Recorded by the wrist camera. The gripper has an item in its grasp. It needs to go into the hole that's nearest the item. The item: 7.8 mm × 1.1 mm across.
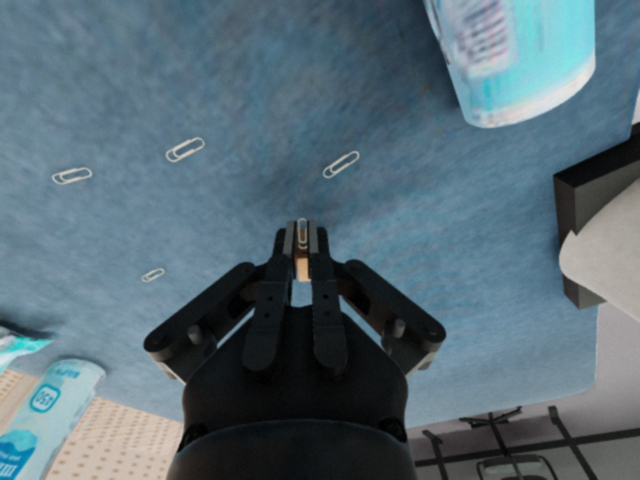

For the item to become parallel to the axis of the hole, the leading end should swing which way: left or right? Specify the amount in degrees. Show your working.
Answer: Leading end at (303, 248)
20 mm back along its center line: (302, 228)
If it were straight, that would be at (301, 227)
The difference has a component of 0.3 px right
At about 1.41 px/mm, that's 0.3 / 1.41 = 0.2 mm
Its rear end leans asin(0.2 / 20) = 1° that way, so its leading end points left
So: 1° right
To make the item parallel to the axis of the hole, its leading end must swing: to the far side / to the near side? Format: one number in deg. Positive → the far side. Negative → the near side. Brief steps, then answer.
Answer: If it were straight, the item would be seen about 49° from end-on
It's seen about 47° from end-on
Its rear end leans 49 - 47 = 2° to the near side, so its leading end points to the far side
So: -2
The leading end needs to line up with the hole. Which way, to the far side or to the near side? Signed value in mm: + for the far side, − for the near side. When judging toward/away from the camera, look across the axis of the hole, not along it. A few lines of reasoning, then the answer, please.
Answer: Leading end at (303, 248), hole at (307, 252)
Gap along the axis ≈ 0.2 mm
Pushed straight in, it lands at (303, 248)
Its miss has a component of 4.1 px to the far side
Scale that way ≈ 0.88 px/mm
Offset = 4.1 / 0.88 = 4.7 mm
So: -4.7
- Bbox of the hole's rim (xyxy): [301, 251, 313, 253]
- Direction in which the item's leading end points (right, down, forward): [0.00, 0.75, 0.66]
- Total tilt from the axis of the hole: 2°
